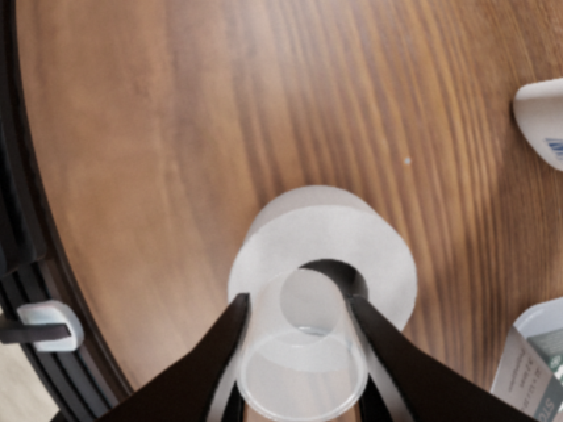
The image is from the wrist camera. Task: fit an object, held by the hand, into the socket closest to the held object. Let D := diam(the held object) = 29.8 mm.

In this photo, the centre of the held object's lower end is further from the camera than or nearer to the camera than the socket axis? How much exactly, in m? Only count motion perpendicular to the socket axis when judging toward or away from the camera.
0.0008 m further
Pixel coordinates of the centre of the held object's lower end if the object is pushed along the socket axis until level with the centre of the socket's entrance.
[299, 304]
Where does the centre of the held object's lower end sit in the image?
[299, 309]
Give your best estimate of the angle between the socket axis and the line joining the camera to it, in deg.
28.4
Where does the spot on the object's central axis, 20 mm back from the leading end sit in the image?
[300, 337]
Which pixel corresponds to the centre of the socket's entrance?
[324, 299]
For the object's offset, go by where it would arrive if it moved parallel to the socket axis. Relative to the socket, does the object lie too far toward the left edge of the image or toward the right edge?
It lies too far toward the left edge.
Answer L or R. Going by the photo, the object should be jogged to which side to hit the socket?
R
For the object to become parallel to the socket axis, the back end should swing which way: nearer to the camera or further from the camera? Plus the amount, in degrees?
5.5 degrees further
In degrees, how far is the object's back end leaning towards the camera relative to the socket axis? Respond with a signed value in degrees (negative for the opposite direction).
5.5
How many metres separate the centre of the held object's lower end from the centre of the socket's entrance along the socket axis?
0.0037 m
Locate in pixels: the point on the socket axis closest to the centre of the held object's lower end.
[325, 304]
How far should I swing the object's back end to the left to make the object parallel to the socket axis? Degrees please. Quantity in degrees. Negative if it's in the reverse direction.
0.6
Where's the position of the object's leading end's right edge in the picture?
[343, 304]
